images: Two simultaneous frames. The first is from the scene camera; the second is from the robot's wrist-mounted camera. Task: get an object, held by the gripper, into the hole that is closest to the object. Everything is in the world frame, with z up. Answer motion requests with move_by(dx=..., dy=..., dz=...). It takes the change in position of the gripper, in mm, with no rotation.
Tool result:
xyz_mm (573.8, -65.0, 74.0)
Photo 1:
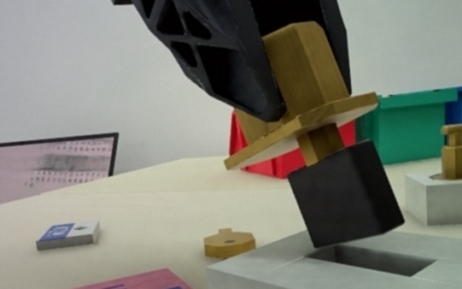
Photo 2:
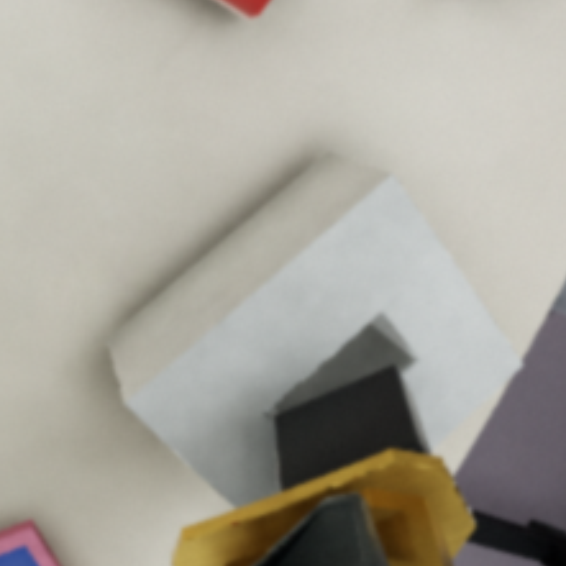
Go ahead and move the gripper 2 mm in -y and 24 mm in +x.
move_by(dx=24.0, dy=-2.0, dz=0.0)

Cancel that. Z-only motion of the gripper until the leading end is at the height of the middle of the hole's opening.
move_by(dx=0.0, dy=0.0, dz=-5.1)
